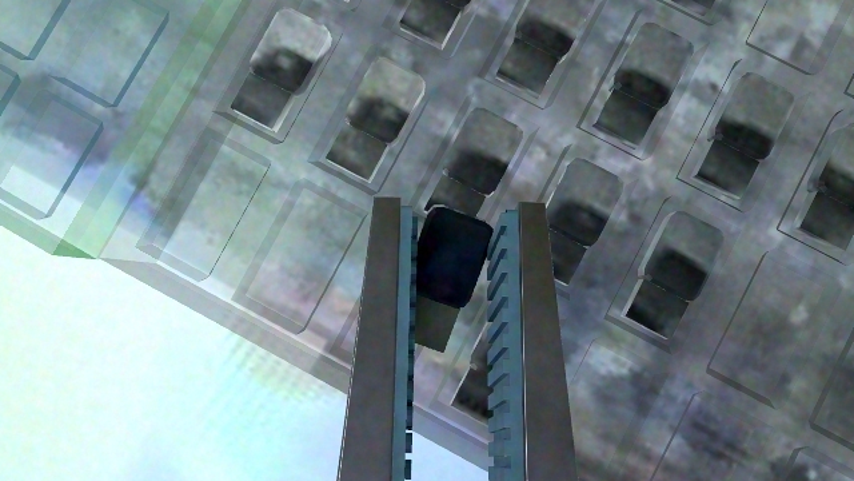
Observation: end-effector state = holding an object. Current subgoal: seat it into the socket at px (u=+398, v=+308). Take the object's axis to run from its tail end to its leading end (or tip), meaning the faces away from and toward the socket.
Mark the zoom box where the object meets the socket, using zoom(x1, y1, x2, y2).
zoom(190, 51, 620, 481)
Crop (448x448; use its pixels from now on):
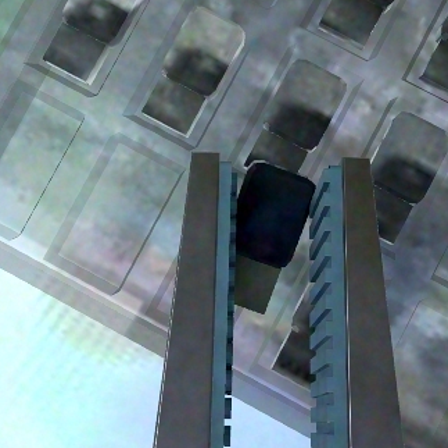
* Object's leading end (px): (260, 233)
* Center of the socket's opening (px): (216, 268)
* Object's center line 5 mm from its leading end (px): (260, 237)
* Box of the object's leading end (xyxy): [212, 159, 313, 305]
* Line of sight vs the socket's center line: 3.9 deg
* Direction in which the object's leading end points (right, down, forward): [-0.01, -0.15, 0.99]
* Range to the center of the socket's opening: 16.5 cm
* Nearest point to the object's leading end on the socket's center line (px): (211, 270)
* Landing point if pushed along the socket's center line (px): (260, 235)

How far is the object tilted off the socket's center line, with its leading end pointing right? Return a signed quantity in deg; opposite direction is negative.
-1.6

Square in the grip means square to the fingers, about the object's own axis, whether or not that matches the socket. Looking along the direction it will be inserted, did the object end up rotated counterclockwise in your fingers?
No

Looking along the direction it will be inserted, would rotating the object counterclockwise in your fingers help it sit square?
Yes

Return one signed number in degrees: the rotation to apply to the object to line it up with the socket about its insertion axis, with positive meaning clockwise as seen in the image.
8.1

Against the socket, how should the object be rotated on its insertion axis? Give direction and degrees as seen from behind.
Clockwise 8.1°

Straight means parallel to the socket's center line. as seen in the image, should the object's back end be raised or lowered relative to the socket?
it should be raised.

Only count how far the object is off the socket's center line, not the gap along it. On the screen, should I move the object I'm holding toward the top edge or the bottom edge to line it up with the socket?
bottom

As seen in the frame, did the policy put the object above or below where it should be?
Above
